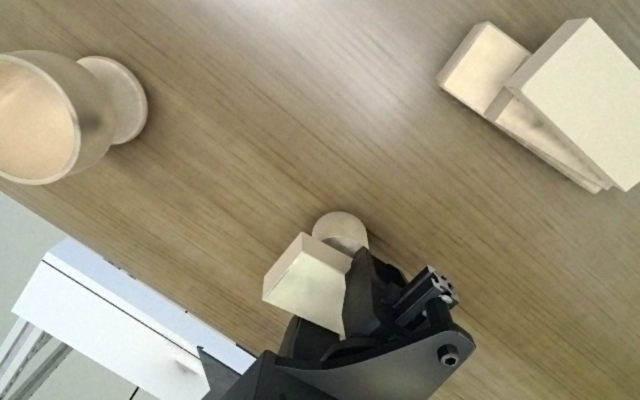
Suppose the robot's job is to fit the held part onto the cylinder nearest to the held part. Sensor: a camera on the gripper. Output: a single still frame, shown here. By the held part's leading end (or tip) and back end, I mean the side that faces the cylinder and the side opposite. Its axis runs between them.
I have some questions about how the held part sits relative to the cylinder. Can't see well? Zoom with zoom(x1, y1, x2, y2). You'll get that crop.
zoom(200, 190, 410, 400)
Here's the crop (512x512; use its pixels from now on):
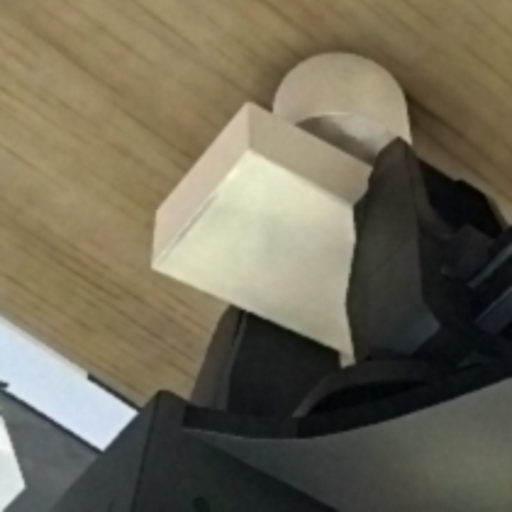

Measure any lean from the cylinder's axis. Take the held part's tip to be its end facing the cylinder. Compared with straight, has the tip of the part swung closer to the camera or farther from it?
closer

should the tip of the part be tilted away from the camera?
yes

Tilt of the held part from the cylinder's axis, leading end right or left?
Left

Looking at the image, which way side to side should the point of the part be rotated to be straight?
Right

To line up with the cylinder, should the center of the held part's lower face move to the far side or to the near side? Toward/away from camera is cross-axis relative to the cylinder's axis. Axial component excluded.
Near side

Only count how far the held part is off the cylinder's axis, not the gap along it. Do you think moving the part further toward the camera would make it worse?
No

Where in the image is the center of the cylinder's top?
(339, 182)

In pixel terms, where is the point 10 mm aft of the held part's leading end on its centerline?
(343, 265)

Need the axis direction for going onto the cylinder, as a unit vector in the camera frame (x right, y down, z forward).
[0.06, -0.37, 0.93]

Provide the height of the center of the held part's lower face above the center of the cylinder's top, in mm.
6.8 mm

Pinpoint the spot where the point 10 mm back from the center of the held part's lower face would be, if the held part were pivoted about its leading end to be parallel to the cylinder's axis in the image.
(337, 258)

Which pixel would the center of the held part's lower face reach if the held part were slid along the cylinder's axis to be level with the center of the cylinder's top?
(338, 206)
